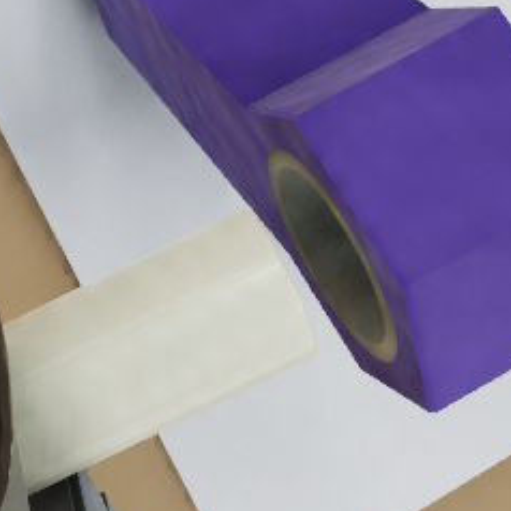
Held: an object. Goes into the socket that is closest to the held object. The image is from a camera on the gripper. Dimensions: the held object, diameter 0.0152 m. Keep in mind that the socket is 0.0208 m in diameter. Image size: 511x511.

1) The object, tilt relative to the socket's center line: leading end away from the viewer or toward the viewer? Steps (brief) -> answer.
If it were straight, the object would be seen about 79° from end-on
It's seen about 83° from end-on
Its tail end leans 83 - 79 = 4° away from the viewer, so its leading end points toward the viewer
Final answer: toward
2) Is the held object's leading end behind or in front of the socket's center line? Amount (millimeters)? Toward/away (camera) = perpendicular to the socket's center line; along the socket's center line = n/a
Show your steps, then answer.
Leading end at (281, 280), socket at (330, 255)
Gap along the axis ≈ 8.6 mm
Pushed straight in, it lands at (360, 237)
Its miss has a component of 35.5 px toward the viewer
Scale that way ≈ 2.51 px/mm
Offset = 35.5 / 2.51 = 14.1 mm
Final answer: 14.1 mm in front
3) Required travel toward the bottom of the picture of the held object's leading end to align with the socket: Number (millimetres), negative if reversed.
0.2
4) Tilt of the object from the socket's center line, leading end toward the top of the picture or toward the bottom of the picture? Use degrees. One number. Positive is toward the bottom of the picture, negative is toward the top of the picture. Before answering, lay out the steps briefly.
Leading end at (281, 280)
20 mm back along its center line: (87, 375)
If it were straight, that would be at (92, 385)
The difference has a component of 11.7 px toward the top of the picture
At about 10.9 px/mm, that's 11.7 / 10.9 = 1.1 mm
Its tail end leans asin(1.1 / 20) = 3° that way, so its leading end points toward the bottom of the picture
Final answer: 3
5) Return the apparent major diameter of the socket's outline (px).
202
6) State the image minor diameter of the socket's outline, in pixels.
48
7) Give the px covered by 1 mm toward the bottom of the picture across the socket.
9.7
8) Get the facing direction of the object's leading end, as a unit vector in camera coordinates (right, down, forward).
[0.90, -0.44, 0.04]
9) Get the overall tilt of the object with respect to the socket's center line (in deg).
5
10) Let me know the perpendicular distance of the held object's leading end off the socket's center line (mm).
14.2
